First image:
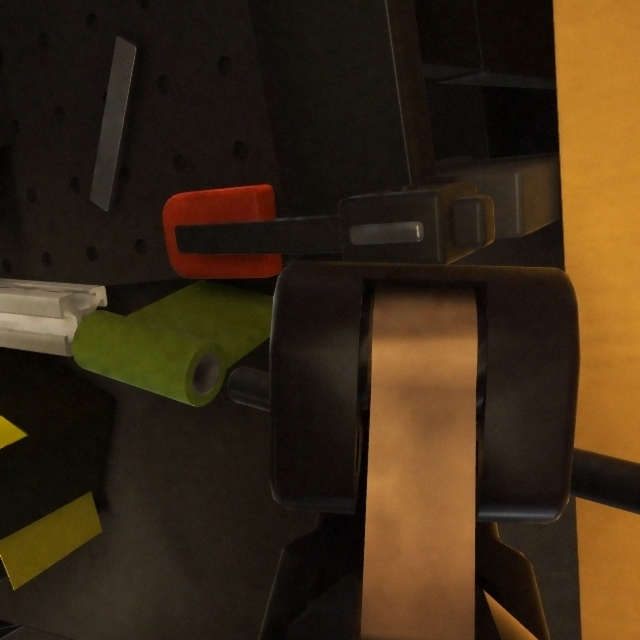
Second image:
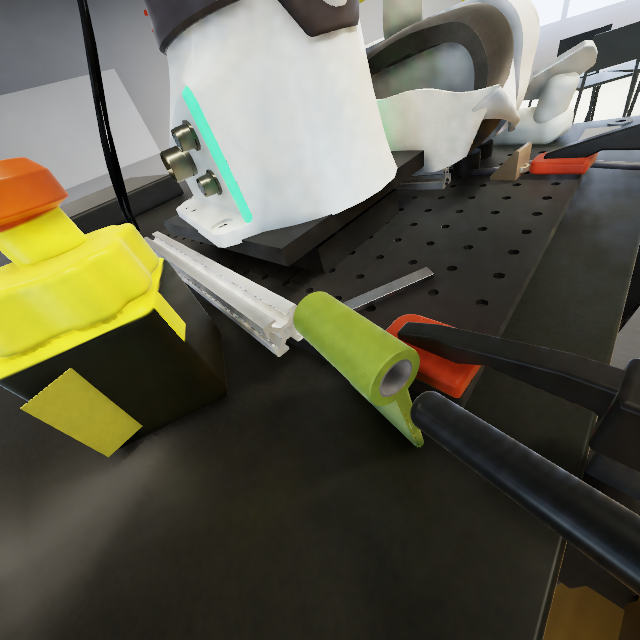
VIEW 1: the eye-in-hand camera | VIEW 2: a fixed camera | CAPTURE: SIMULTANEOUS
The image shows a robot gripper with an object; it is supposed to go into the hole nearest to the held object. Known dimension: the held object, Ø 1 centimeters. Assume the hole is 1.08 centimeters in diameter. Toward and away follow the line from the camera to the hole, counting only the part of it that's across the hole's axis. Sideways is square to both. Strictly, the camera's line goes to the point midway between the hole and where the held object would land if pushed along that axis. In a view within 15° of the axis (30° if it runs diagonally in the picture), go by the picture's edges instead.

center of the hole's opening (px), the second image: (396, 378)
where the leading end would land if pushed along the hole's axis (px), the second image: (394, 384)
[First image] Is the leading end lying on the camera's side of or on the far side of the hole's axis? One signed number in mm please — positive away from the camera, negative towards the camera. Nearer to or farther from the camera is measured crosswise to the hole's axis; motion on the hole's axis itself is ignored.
2
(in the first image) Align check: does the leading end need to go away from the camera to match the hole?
no
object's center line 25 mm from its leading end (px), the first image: (309, 402)
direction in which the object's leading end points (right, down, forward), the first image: [-0.83, -0.16, 0.53]
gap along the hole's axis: 8 mm
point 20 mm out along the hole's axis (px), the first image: (265, 392)
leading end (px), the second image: (418, 403)
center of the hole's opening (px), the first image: (206, 374)
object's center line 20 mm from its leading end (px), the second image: (499, 459)
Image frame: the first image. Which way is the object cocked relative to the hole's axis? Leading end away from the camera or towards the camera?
away
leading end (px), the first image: (234, 382)
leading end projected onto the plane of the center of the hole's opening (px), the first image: (210, 375)
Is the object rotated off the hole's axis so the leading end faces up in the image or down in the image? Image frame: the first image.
down
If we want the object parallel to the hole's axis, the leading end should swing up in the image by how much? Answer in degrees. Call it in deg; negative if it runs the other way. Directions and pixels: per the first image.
2
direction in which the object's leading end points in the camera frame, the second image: [-0.58, -0.35, 0.74]
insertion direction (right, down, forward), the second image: [-0.54, -0.43, 0.73]
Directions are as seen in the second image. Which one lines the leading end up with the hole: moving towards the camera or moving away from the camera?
towards
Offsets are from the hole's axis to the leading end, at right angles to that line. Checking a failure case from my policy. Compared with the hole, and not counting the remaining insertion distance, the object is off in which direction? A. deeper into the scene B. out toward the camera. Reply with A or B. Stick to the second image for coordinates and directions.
A
